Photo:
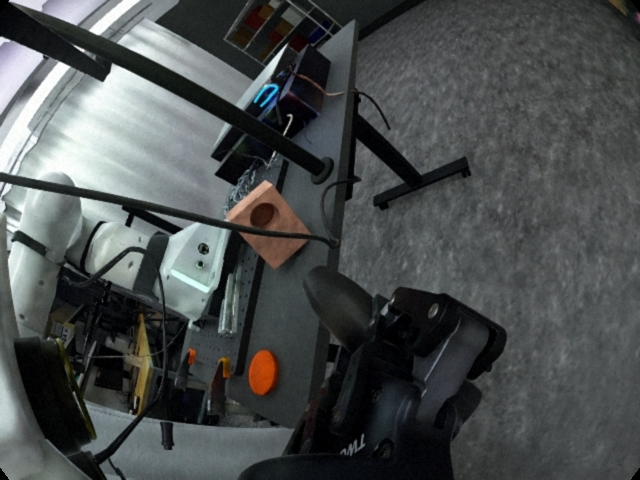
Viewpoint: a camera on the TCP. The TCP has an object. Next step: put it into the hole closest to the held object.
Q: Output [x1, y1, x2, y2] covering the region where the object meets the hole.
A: [190, 140, 410, 360]
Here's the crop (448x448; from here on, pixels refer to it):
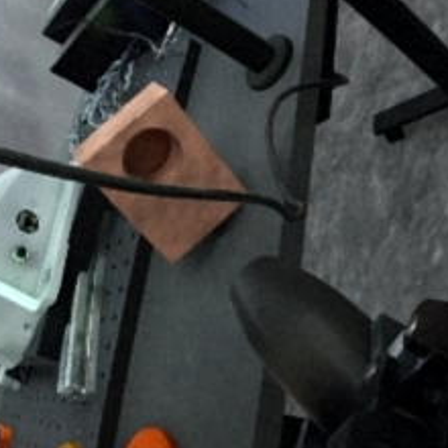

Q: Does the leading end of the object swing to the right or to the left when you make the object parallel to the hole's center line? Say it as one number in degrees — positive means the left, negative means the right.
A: -13

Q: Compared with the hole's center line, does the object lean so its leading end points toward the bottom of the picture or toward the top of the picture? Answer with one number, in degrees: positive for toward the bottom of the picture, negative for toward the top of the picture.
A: -15
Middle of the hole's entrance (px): (153, 158)
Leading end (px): (252, 279)
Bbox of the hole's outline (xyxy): [122, 127, 183, 188]
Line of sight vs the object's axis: 57°
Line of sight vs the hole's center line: 22°
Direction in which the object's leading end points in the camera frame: [-0.60, -0.53, 0.60]

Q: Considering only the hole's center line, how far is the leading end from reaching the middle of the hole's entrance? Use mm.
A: Hard to tell at this size: about 146 to 183 mm. A closer look would help.
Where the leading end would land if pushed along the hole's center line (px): (149, 161)
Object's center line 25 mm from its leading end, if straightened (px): (281, 311)
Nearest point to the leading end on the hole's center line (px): (258, 274)
